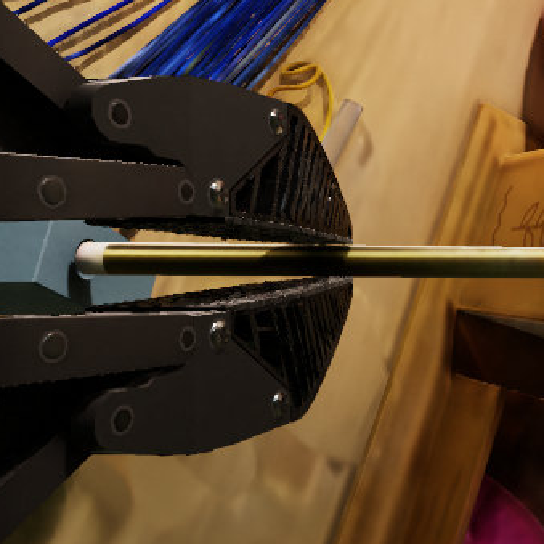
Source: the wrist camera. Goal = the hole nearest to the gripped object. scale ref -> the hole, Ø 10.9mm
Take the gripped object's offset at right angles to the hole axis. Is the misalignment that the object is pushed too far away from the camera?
No
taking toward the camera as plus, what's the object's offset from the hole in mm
+5.2 mm
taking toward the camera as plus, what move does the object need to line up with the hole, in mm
-5.2 mm
